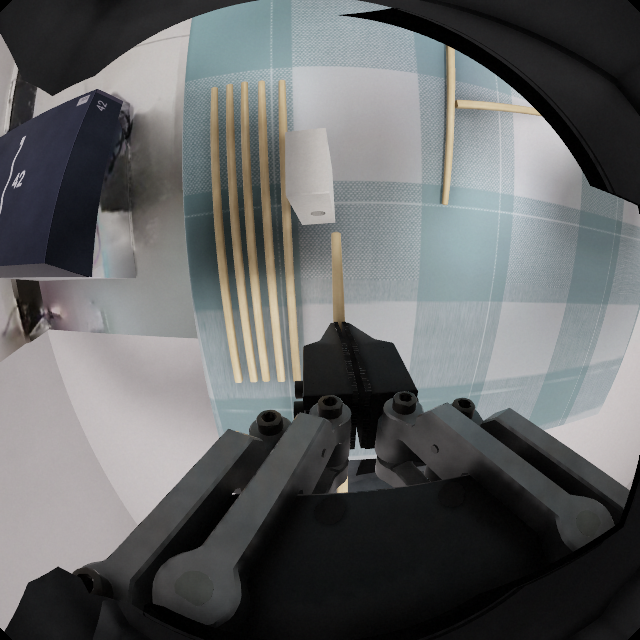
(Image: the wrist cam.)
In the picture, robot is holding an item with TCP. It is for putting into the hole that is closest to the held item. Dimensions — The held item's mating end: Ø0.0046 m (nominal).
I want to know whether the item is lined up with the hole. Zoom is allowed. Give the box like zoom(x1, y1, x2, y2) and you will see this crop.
zoom(270, 180, 410, 320)
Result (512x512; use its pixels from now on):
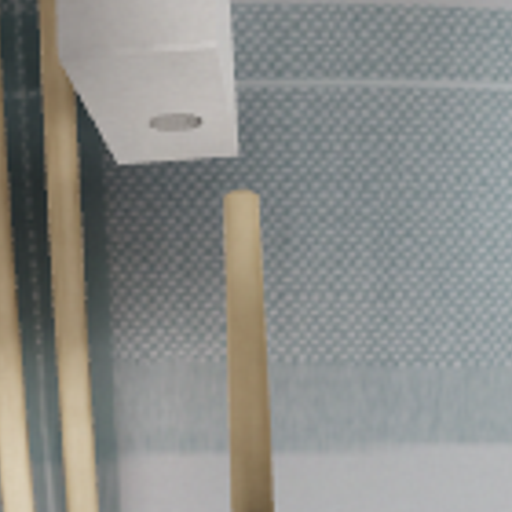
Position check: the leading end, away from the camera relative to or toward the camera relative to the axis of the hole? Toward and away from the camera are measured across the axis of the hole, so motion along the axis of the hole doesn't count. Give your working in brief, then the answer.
Leading end at (240, 191), hole at (175, 122)
Gap along the axis ≈ 7.7 mm
Pushed straight in, it lands at (237, 130)
Its miss has a component of 10.9 px away from the camera
Scale that way ≈ 2.73 px/mm
Offset = 10.9 / 2.73 = 4.0 mm
Final answer: Away
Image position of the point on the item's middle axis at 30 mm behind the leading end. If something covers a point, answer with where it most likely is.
(250, 445)
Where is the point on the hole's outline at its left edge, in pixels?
(147, 124)
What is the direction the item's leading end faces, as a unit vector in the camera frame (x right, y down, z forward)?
[-0.03, -1.00, -0.04]
